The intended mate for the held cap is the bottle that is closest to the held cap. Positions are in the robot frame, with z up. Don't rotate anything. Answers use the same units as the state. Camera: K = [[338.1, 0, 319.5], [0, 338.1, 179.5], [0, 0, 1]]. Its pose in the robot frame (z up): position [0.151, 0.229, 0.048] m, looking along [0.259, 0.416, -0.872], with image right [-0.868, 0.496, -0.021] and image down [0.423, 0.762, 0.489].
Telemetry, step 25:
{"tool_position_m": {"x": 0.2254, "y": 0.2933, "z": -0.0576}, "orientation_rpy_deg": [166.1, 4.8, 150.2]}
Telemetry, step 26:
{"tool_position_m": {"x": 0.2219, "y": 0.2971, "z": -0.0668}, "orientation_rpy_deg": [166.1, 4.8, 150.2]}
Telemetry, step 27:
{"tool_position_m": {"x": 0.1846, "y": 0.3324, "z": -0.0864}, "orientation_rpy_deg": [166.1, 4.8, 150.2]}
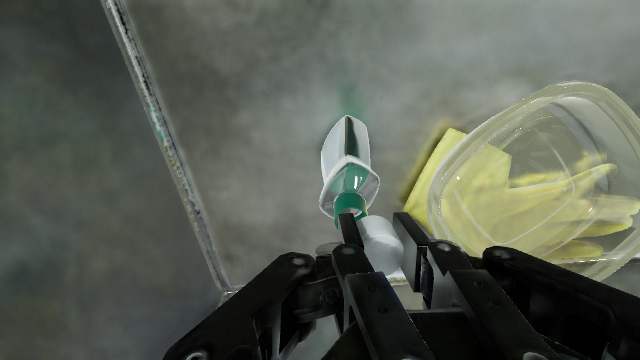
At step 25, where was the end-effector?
{"x": 0.2254, "y": 0.2933, "z": -0.0576}
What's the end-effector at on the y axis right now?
0.3324
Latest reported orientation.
[166.1, 4.8, 150.2]
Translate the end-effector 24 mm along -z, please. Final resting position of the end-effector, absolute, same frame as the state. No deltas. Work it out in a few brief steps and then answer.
Now at {"x": 0.1846, "y": 0.3324, "z": -0.0864}
Move by {"x": 0.0000, "y": 0.0000, "z": -0.0240}
x: 0.1846 + 0.0000 = 0.1846
y: 0.3324 + 0.0000 = 0.3324
z: -0.0864 - 0.0240 = -0.1104
Answer: {"x": 0.1846, "y": 0.3324, "z": -0.1104}
